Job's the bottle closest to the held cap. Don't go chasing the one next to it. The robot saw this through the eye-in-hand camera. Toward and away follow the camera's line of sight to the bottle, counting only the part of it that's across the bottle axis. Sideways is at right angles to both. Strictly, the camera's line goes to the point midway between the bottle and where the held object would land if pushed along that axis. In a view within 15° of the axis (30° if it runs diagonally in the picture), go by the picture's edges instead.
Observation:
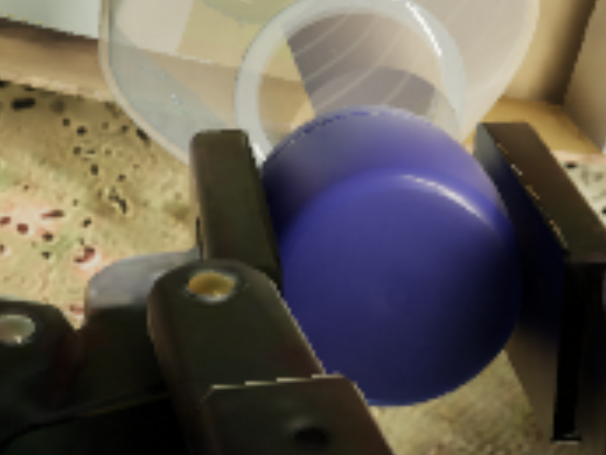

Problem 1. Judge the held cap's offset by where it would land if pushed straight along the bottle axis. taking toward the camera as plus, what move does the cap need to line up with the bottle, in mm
+1.9 mm
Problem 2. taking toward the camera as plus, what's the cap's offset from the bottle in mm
-1.9 mm
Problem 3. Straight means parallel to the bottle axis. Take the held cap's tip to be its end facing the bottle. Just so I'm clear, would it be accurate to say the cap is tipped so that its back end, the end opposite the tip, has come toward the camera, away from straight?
Yes
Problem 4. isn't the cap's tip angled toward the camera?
no
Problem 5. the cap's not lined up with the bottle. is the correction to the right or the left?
to the right
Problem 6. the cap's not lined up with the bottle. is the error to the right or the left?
to the left
